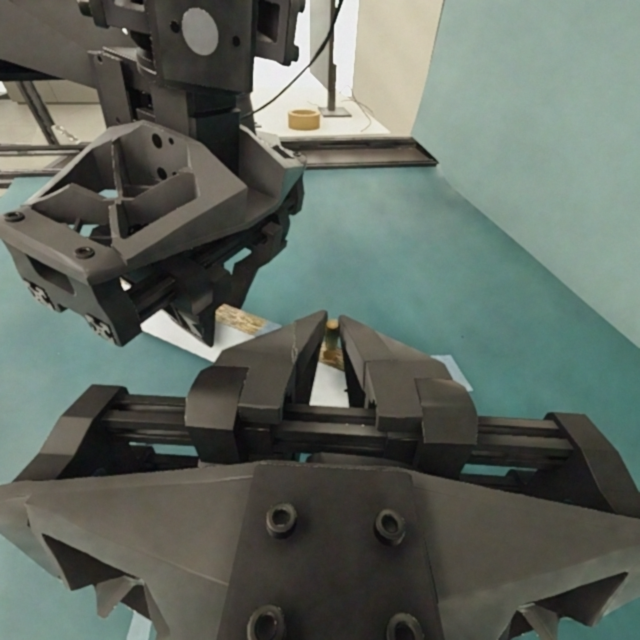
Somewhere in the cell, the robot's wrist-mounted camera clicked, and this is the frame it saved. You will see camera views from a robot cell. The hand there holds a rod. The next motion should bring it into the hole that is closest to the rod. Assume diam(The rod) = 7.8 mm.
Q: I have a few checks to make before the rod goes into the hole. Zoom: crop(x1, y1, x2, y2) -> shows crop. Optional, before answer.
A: crop(280, 290, 380, 390)
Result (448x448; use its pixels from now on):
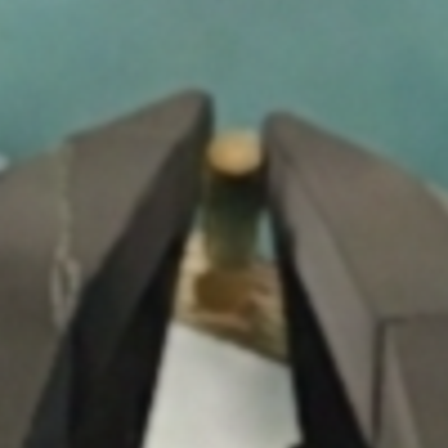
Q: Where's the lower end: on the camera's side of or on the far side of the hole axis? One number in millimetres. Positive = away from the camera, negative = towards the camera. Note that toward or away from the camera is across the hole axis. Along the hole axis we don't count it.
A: +3.3
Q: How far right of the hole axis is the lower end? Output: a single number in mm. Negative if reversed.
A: +0.6
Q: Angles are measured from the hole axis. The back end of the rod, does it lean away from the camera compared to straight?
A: No
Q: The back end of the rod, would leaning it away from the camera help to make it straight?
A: Yes
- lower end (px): (228, 255)
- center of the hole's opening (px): (221, 290)
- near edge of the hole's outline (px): (219, 314)
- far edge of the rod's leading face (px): (229, 231)
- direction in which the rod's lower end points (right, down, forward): [-0.01, 0.57, 0.82]
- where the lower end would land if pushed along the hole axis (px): (226, 271)
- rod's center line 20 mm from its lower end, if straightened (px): (236, 148)
